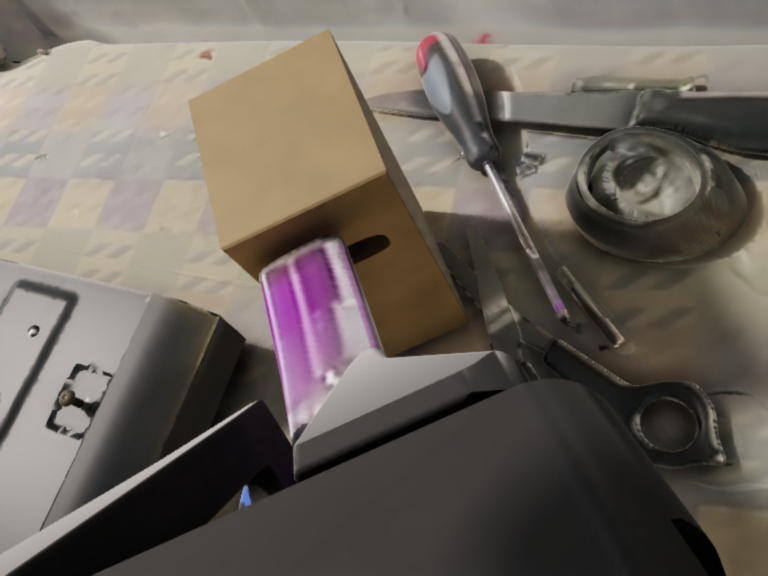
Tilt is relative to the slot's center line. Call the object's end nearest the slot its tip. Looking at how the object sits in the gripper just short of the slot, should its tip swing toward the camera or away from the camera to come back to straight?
Its tip should swing 13° toward the camera.
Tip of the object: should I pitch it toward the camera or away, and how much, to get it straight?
Toward, 13°
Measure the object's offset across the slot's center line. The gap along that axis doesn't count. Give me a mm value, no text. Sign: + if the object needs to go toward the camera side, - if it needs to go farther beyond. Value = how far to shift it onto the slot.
-11.5
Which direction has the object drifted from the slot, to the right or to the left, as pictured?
It has drifted to the left.
